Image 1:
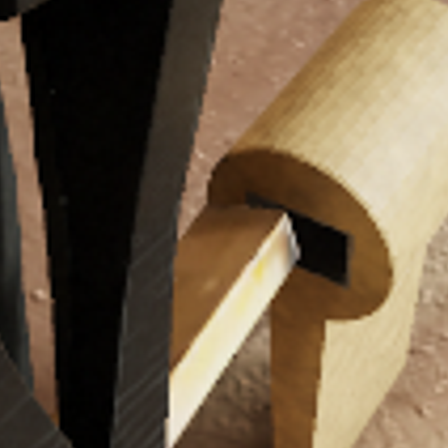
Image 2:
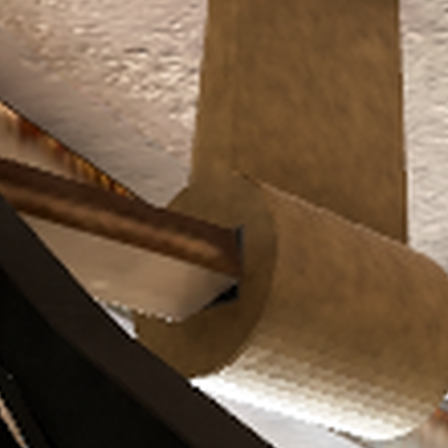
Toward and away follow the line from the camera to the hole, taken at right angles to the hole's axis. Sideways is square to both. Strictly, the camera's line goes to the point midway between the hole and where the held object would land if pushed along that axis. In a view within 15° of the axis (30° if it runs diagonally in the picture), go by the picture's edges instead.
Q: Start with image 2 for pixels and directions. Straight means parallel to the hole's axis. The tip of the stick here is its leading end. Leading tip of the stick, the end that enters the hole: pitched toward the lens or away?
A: Toward the lens
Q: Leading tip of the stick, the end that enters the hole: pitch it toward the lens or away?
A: Away
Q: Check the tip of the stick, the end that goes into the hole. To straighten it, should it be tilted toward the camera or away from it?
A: Away from it
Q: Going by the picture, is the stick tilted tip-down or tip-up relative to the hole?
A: tip-up
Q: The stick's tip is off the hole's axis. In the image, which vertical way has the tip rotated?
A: Up
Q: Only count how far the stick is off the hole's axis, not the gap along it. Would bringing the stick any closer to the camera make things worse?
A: Yes
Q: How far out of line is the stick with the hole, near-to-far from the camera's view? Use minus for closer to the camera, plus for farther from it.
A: -5.4 mm
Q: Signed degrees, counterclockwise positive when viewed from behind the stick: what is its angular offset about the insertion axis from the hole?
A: +19
